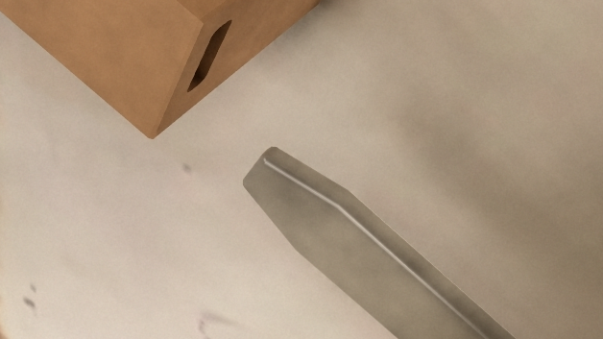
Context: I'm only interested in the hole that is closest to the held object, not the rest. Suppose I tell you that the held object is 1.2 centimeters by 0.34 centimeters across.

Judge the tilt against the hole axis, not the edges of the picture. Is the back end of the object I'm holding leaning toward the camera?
No.
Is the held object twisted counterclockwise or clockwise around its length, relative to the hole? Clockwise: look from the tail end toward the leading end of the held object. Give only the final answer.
clockwise
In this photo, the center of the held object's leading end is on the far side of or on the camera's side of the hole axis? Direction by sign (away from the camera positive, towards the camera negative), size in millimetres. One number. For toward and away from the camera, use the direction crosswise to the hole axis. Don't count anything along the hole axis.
-3
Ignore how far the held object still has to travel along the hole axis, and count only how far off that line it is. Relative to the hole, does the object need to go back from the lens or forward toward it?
Back from the lens, 3 mm.
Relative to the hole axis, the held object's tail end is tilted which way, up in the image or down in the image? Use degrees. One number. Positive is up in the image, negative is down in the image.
-1
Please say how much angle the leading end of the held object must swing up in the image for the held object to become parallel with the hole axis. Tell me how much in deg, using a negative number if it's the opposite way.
-1
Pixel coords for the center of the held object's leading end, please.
(255, 163)
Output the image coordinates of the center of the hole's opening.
(208, 57)
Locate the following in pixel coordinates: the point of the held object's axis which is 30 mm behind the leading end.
(440, 325)
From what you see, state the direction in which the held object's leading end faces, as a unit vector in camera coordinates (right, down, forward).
[-0.75, -0.66, 0.00]
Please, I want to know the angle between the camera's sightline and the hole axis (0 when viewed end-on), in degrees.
76 degrees
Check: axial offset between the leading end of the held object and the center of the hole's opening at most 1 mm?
no
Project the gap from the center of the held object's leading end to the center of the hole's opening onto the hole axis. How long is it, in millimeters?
14 mm
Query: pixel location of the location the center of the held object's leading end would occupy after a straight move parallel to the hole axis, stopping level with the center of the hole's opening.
(171, 91)
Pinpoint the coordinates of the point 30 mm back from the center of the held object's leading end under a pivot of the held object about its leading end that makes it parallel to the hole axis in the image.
(445, 324)
